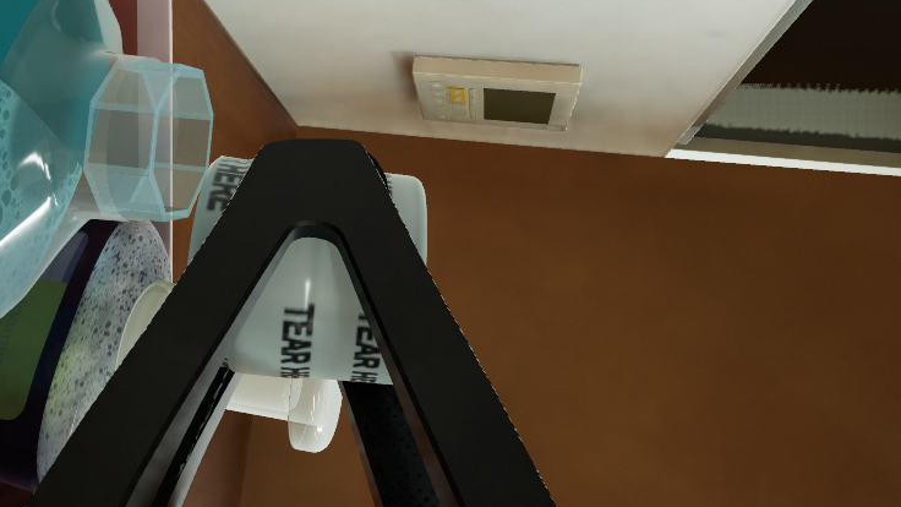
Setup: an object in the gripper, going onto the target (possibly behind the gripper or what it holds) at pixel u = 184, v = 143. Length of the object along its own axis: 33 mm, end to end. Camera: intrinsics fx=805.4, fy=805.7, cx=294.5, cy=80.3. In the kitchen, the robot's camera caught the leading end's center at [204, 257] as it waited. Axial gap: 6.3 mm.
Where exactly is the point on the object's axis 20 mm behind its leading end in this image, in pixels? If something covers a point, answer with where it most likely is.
[332, 270]
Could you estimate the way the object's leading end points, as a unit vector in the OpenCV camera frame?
[-0.99, -0.09, 0.06]
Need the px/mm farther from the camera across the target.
2.4
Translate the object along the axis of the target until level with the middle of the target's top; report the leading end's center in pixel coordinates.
[166, 252]
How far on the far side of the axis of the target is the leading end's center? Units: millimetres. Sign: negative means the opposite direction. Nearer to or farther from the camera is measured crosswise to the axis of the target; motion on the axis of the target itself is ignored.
-1.3
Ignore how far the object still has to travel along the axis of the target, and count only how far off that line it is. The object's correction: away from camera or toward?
Away from the camera.
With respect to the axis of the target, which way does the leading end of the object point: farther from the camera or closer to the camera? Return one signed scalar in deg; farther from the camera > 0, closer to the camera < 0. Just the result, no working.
-11
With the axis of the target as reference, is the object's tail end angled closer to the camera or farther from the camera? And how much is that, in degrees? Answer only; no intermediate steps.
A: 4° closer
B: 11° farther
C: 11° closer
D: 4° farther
B
